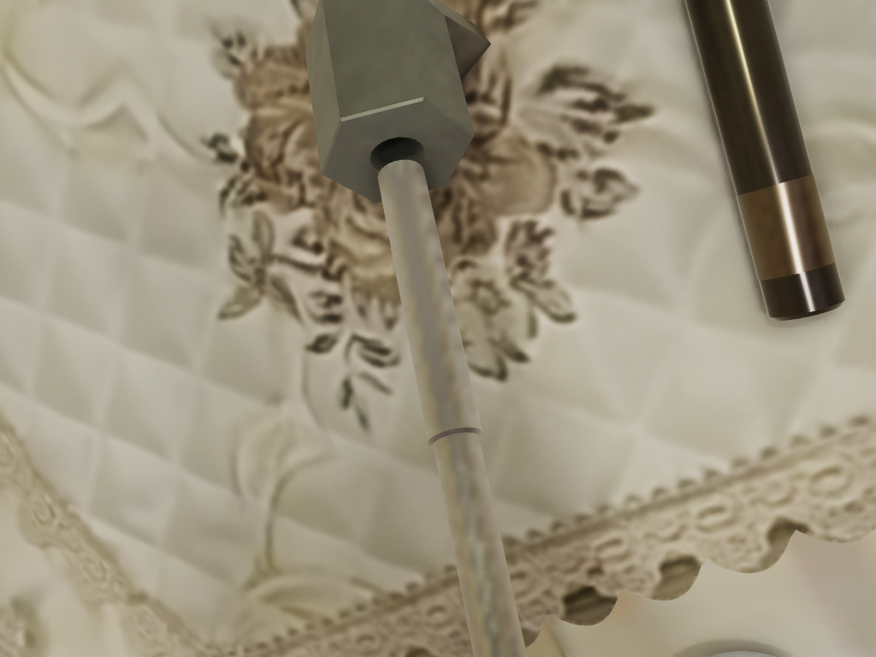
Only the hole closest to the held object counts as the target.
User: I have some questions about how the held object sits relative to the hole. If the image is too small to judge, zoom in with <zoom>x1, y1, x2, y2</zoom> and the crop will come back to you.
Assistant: <zoom>280, 90, 520, 330</zoom>
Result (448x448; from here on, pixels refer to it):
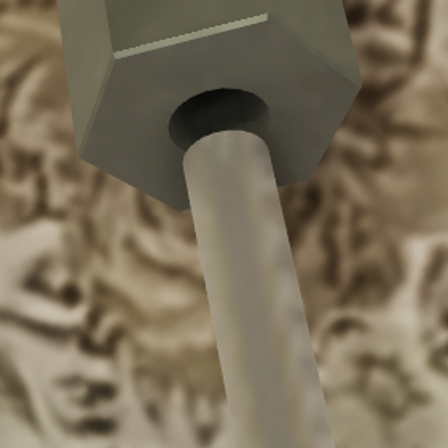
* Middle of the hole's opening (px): [219, 123]
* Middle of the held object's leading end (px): [225, 159]
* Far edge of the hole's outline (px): [225, 155]
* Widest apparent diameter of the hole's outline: 103 px
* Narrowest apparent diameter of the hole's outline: 67 px
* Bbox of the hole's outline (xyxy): [168, 88, 270, 156]
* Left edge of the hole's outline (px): [168, 133]
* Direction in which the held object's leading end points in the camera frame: [-0.18, -0.87, 0.45]
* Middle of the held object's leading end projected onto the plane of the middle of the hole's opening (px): [216, 111]
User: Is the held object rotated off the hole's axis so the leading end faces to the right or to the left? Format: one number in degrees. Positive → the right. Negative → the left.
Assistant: -0.7
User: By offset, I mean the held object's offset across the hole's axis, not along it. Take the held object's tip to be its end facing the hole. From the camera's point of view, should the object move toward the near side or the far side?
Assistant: Toward the far side.
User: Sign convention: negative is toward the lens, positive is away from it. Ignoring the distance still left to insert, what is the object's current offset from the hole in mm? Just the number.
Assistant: -1.8
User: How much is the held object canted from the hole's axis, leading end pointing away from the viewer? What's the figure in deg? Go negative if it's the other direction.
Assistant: 0.2
